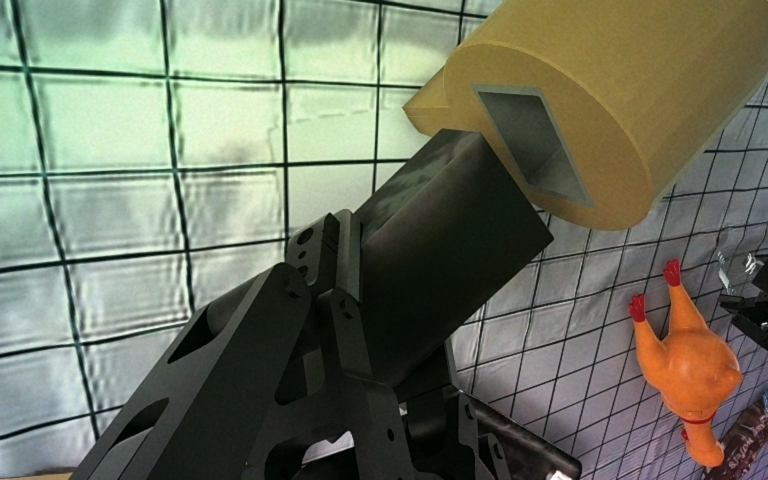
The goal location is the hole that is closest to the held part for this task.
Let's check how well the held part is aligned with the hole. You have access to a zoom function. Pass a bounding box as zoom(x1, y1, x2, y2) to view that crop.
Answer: zoom(310, 0, 760, 450)
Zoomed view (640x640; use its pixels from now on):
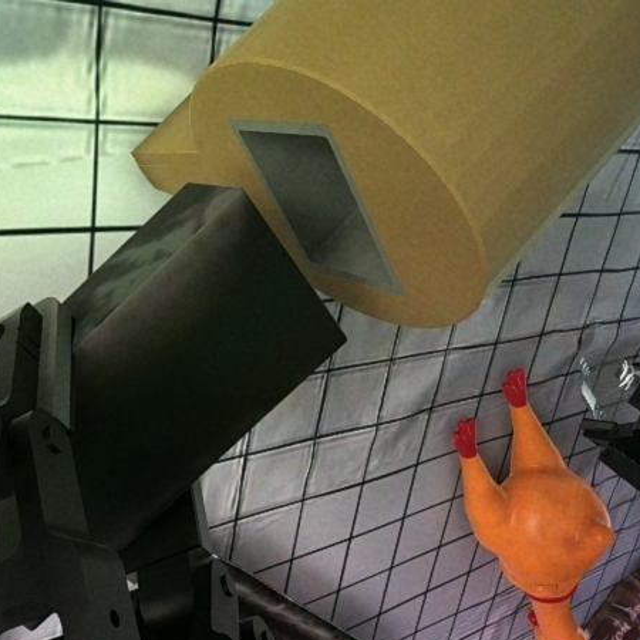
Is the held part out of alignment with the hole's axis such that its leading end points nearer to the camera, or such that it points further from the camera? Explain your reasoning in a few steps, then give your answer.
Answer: If it were straight, the held part would be seen about 69° from end-on
It's seen about 74° from end-on
Its rear end leans 74 - 69 = 5° further from the camera, so its leading end points nearer to the camera
Answer: nearer
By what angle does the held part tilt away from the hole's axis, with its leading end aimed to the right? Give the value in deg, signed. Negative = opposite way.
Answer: 3
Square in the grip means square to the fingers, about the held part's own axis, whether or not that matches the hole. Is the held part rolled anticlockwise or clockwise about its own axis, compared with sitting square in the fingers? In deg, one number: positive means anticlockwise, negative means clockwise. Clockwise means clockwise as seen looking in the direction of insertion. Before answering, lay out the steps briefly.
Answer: Across its leading end, its midline runs from [213, 181] to [317, 324]
Square in the fingers, that would run from [223, 184] to [306, 319]
So it's rolled about 11° anticlockwise
Answer: 11
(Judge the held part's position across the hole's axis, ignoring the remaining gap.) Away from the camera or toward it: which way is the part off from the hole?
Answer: toward
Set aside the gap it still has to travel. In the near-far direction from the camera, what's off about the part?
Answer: It's too near the camera.
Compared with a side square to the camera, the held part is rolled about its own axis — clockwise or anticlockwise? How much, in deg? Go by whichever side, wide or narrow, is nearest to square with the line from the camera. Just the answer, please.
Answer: 28° clockwise
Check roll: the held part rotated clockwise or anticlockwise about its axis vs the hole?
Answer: anticlockwise
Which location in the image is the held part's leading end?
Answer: [268, 257]
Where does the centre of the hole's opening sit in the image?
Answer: [316, 208]
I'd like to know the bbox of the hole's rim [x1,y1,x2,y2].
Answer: [237, 129, 395, 287]
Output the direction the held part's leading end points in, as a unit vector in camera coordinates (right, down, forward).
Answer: [0.73, -0.68, 0.01]
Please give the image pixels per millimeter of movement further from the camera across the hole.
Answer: 1.8
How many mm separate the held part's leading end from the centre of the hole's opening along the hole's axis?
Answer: 21.2 mm
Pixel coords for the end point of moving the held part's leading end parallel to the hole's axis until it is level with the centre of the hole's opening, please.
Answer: [324, 198]
